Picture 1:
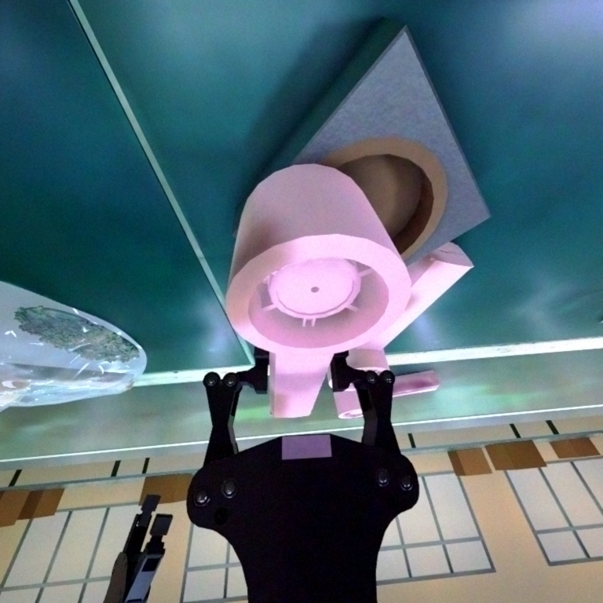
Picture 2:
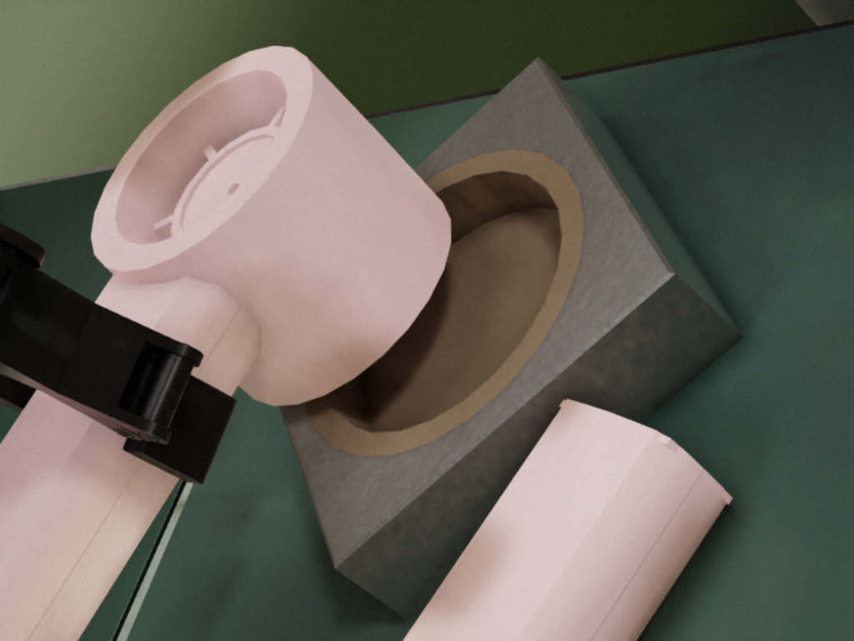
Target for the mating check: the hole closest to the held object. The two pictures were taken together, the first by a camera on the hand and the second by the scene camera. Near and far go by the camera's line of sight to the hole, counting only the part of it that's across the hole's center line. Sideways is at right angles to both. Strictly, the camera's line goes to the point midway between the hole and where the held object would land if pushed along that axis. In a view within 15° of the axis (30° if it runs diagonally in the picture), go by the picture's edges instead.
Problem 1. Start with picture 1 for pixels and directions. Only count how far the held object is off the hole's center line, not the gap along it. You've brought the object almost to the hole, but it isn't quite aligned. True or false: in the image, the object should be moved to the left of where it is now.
False
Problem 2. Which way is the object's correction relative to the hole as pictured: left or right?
Right
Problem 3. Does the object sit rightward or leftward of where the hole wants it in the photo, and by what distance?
Leftward, 26.3 mm
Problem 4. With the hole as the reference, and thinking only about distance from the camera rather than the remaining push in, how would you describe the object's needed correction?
Further from the camera
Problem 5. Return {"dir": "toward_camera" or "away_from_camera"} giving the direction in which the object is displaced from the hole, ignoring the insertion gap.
{"dir": "toward_camera"}
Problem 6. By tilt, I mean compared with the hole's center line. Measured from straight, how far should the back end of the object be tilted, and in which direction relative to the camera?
4.8°, away from the camera
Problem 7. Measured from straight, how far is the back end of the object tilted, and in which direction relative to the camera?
4.8°, toward the camera
